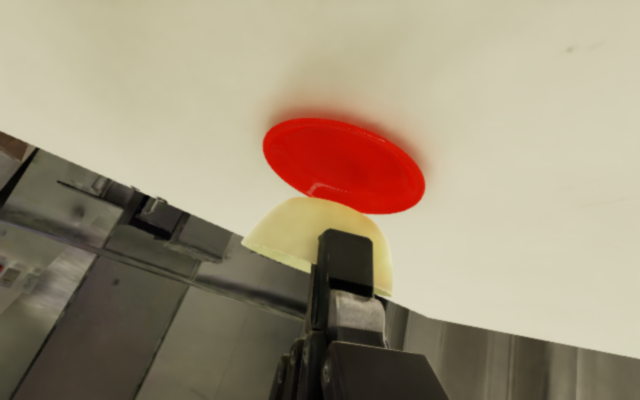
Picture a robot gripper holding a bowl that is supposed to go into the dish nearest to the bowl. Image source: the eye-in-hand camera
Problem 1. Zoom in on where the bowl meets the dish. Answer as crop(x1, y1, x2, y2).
crop(140, 0, 500, 360)
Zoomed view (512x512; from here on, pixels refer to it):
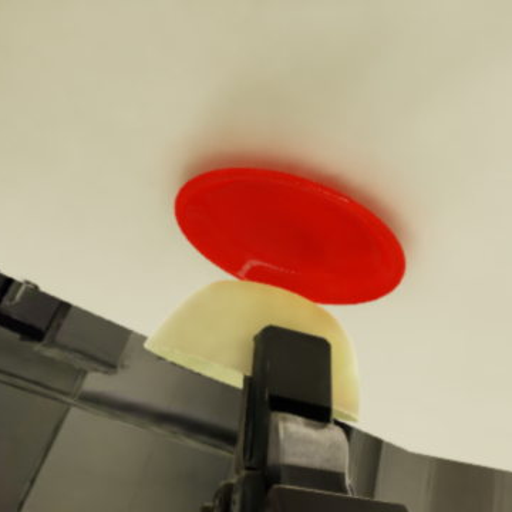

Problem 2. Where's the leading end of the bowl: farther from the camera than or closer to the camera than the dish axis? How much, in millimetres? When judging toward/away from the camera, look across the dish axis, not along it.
4 mm closer

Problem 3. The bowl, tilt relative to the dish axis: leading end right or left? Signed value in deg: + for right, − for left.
1

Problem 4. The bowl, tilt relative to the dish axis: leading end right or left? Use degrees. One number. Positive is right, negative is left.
1

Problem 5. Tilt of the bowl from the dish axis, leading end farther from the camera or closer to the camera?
closer

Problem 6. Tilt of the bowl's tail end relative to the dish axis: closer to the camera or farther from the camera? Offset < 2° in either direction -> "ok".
farther

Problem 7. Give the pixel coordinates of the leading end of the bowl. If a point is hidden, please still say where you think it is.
x=279, y=298

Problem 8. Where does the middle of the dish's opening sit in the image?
x=282, y=249

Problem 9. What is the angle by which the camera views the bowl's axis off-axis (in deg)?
74

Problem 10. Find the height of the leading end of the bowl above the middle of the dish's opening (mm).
23

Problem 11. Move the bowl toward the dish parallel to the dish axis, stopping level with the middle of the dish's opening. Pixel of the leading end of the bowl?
x=295, y=249

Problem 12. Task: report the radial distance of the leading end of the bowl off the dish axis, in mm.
6
